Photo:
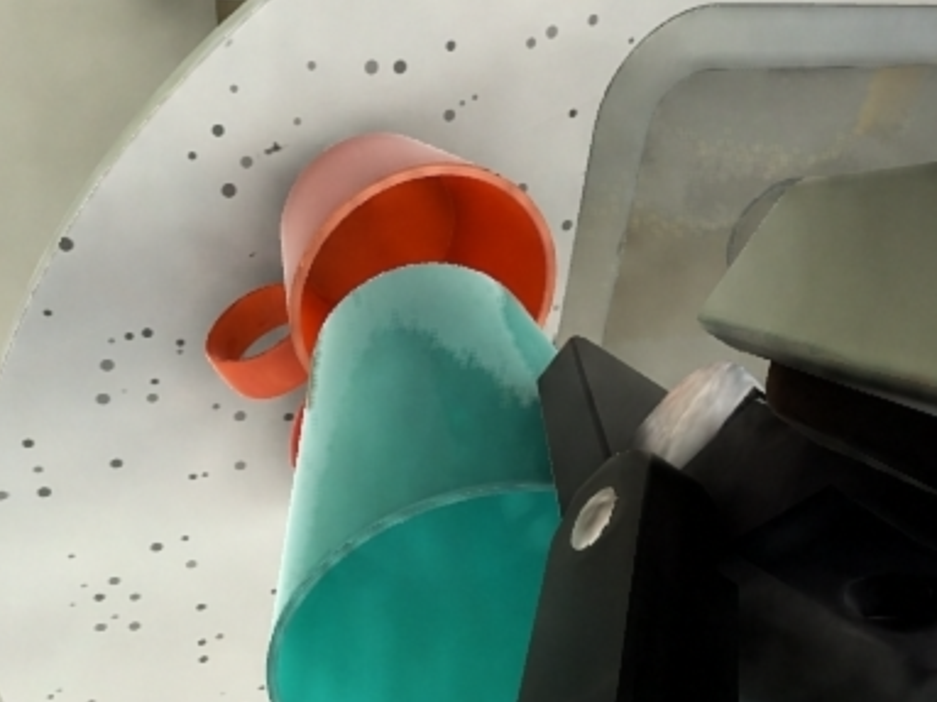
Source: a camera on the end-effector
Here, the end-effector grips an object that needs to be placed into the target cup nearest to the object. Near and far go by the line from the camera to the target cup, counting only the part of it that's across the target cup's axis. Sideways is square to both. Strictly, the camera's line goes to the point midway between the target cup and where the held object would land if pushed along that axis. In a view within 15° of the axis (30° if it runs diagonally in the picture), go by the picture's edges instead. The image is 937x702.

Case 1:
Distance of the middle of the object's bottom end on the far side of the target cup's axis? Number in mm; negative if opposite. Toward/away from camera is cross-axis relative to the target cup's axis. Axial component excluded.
-17

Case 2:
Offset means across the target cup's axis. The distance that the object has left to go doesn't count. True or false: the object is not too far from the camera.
True

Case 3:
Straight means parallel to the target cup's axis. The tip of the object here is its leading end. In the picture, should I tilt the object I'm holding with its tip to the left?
Yes

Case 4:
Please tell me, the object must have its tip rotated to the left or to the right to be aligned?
To the left.

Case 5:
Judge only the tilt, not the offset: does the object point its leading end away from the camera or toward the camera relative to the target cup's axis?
away

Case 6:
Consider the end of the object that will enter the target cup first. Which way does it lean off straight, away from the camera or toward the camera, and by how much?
Away from the camera, 9°
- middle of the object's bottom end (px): (425,366)
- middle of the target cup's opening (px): (428,304)
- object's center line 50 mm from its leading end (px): (477,573)
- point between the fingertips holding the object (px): (486,544)
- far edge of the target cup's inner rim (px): (484,387)
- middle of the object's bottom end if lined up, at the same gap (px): (503,406)
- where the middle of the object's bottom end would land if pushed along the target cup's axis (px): (359,264)
